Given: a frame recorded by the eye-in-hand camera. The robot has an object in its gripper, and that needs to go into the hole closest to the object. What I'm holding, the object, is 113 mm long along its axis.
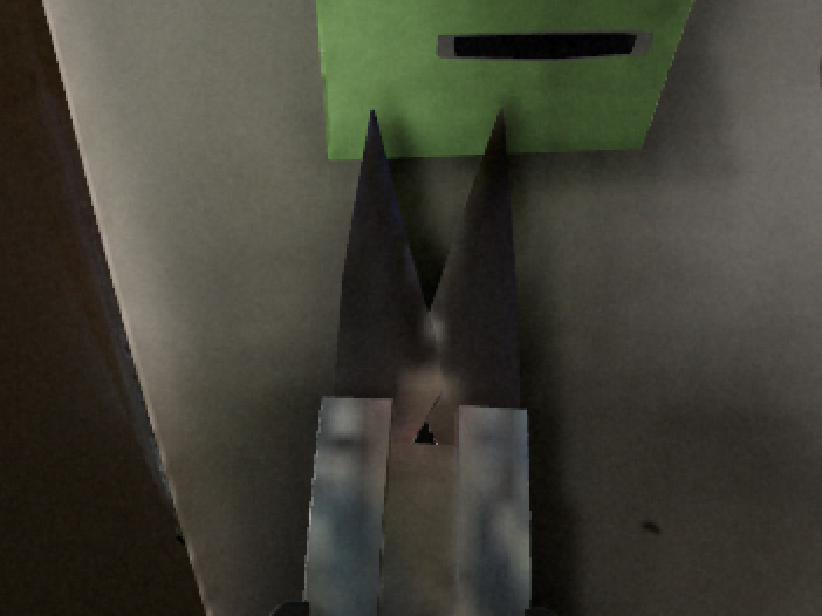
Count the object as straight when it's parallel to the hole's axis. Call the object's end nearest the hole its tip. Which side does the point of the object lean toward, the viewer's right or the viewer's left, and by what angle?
The viewer's right, 7°

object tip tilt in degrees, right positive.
7

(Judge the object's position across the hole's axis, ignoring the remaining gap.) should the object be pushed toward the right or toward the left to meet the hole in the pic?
toward the right

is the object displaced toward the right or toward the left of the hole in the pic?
toward the left

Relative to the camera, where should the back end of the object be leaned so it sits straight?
Toward the camera

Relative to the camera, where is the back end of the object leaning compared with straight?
Away from the camera

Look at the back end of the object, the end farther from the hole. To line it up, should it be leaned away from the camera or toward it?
Toward it
